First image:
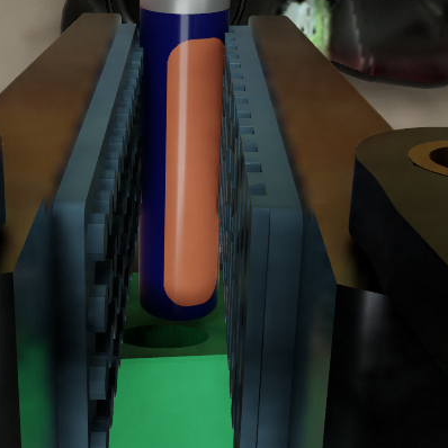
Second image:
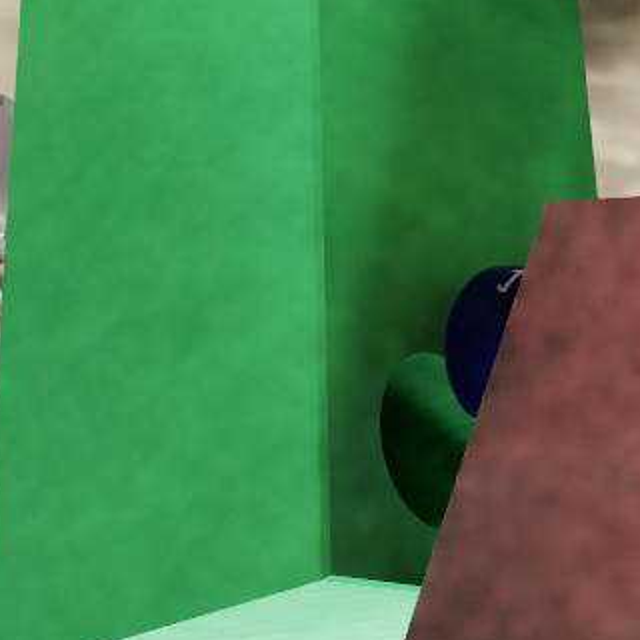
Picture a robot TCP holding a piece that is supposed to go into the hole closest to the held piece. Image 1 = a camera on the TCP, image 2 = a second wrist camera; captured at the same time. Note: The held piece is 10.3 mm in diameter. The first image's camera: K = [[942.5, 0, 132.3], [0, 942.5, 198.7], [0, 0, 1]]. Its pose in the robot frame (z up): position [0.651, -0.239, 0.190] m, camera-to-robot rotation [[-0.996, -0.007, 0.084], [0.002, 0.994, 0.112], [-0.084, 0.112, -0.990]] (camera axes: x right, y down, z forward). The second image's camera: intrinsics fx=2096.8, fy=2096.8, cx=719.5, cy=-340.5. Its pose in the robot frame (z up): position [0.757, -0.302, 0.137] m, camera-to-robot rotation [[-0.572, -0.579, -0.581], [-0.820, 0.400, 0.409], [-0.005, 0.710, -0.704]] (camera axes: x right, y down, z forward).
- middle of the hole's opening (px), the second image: (437, 439)
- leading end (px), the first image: (178, 304)
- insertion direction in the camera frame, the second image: [-0.82, 0.40, 0.41]
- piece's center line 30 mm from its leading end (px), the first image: (183, 78)

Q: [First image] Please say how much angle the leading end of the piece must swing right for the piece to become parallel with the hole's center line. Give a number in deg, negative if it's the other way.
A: 1

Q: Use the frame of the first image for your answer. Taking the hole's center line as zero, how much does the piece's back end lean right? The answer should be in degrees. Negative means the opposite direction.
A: 1
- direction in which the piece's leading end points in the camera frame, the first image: [0.00, 0.93, 0.37]

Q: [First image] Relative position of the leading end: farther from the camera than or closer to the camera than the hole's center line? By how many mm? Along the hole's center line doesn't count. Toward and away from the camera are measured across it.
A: farther, 6.6 mm

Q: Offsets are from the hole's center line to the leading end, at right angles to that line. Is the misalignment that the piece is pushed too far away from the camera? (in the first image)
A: Yes

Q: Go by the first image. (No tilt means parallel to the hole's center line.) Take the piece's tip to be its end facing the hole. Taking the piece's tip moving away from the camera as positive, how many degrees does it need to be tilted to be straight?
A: -15°
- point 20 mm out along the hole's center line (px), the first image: (163, 173)
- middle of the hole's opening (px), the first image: (162, 336)
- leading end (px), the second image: (491, 344)
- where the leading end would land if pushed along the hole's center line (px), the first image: (177, 323)
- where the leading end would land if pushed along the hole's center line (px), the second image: (462, 354)
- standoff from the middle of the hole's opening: 2.5 mm
